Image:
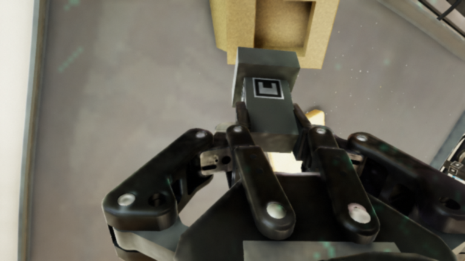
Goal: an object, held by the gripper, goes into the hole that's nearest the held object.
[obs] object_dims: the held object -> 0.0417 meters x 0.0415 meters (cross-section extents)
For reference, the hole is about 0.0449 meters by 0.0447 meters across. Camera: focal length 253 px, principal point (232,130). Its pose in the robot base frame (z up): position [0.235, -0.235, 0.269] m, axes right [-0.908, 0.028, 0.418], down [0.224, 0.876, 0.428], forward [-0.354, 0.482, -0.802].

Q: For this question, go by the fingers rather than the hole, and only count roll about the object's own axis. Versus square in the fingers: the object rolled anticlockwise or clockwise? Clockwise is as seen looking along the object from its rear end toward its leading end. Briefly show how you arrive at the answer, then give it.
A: Across its leading end, its midline runs from (234,70) to (288,74)
Square in the fingers, that would run from (234,72) to (288,73)
So it's rolled about 3° clockwise
So: Clockwise
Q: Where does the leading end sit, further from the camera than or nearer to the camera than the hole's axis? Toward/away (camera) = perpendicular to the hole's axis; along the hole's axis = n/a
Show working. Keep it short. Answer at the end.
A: Leading end at (261,72), hole at (281,30)
Gap along the axis ≈ 35.5 mm
Pushed straight in, it lands at (263,50)
Its miss has a component of 19.9 px further from the camera
Scale that way ≈ 1.15 px/mm
Offset = 19.9 / 1.15 = 17.3 mm
So: Further
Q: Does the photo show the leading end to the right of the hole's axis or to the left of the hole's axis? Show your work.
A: Leading end at (261,72), hole at (281,30)
Gap along the axis ≈ 35.5 mm
Pushed straight in, it lands at (263,50)
Its miss has a component of 18.1 px to the left
Scale that way ≈ 1.22 px/mm
Offset = 18.1 / 1.22 = 14.8 mm
So: Left
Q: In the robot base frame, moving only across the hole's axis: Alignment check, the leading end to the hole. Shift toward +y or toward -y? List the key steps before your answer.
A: Move to the right ≈ 14.9 mm, along [-0.84, -0.02, 0.54]
Move further from the camera ≈ -17.2 mm, along [-0.17, 0.96, -0.22]
y: 14.9 × -0.02 + -17.2 × 0.96 = -16.8 mm
So: -y
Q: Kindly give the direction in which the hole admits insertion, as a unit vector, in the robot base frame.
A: [-0.52, -0.27, -0.81]
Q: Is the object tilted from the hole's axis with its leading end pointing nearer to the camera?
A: Yes
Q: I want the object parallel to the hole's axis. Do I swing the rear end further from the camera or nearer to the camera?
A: Nearer
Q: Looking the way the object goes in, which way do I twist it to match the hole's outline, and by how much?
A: Counterclockwise, 7°
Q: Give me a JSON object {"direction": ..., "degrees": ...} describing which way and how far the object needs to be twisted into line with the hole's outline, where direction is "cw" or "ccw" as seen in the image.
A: {"direction": "ccw", "degrees": 7}
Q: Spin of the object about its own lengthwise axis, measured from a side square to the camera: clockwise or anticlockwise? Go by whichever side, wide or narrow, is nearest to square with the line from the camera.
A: Clockwise
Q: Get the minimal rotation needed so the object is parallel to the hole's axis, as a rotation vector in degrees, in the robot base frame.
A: [4, 7, -5]
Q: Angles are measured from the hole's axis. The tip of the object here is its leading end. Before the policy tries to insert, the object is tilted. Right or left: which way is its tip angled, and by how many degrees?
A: Left, 7 degrees
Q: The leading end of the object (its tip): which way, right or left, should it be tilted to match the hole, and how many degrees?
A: Right, 7°
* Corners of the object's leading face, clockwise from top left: (237,46), (296,51), (281,95), (231,91)
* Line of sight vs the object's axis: 38°
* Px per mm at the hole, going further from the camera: 1.2
